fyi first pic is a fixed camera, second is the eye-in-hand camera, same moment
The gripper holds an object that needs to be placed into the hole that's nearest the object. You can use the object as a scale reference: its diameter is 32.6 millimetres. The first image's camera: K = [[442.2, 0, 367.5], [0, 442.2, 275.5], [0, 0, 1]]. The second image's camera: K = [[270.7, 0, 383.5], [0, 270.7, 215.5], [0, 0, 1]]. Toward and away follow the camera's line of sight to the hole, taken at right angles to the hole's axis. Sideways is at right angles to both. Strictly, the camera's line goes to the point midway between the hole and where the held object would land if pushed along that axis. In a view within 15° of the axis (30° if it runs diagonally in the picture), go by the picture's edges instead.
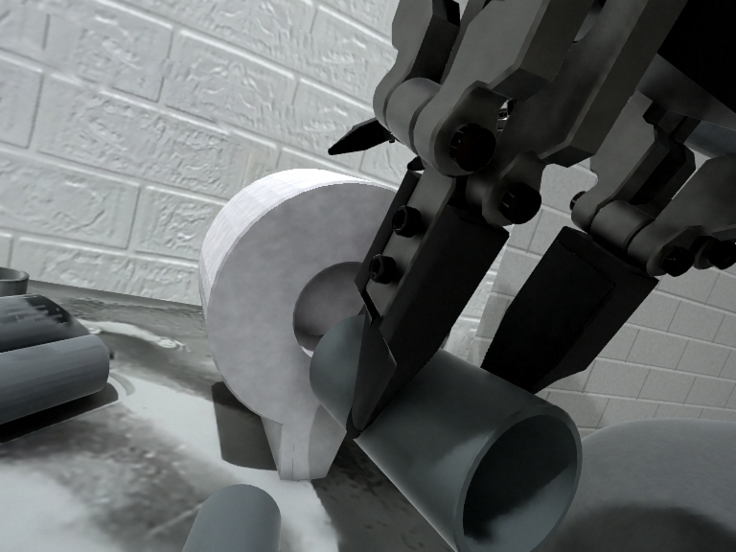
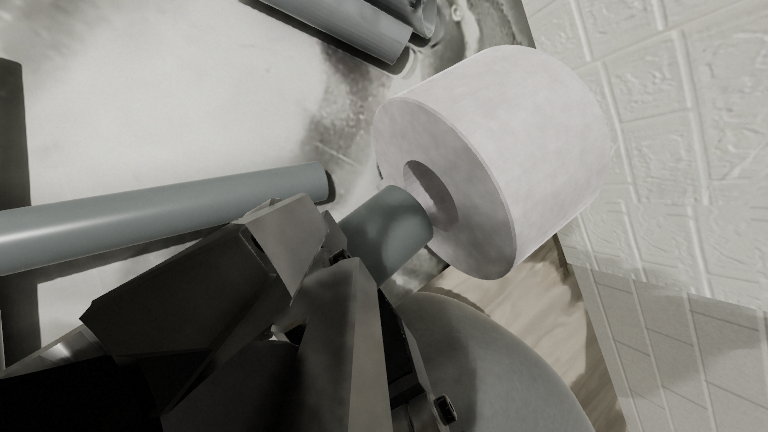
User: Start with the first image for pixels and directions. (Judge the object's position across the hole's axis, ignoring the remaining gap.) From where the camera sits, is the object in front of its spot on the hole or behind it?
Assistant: behind
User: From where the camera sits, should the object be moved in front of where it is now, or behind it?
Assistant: in front
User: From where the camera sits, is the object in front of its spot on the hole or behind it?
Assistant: behind
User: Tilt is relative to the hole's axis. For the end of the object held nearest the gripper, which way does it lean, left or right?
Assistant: right
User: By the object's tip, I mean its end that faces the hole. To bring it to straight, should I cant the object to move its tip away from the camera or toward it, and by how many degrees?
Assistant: Tip toward the camera, 2°
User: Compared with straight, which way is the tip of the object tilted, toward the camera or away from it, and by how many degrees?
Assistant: Away from the camera, 2°
